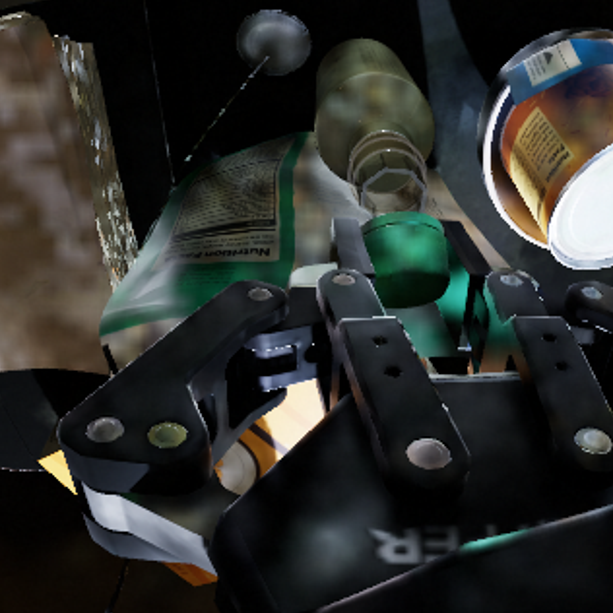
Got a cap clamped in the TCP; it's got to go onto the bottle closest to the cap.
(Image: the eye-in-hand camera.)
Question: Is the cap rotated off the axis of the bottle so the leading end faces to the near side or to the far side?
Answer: near side
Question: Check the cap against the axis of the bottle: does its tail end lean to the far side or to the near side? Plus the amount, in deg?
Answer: far side, 31°
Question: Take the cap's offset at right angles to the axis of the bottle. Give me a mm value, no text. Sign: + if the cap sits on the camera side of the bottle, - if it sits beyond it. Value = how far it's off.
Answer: -5.7
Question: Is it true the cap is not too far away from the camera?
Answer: No
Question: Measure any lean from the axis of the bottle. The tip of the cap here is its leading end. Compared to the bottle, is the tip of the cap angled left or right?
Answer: Right.
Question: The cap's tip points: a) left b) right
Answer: b
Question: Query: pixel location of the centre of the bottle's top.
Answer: [393, 199]
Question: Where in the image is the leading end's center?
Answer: [399, 235]
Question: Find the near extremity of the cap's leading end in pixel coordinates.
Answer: [389, 212]
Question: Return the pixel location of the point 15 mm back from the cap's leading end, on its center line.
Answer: [404, 283]
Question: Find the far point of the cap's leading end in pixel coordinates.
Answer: [407, 255]
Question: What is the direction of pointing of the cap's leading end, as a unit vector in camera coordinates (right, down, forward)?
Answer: [0.00, -0.88, 0.48]
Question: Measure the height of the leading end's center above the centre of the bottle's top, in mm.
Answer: 11.6 mm
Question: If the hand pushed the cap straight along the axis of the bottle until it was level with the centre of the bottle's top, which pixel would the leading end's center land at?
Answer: [395, 217]
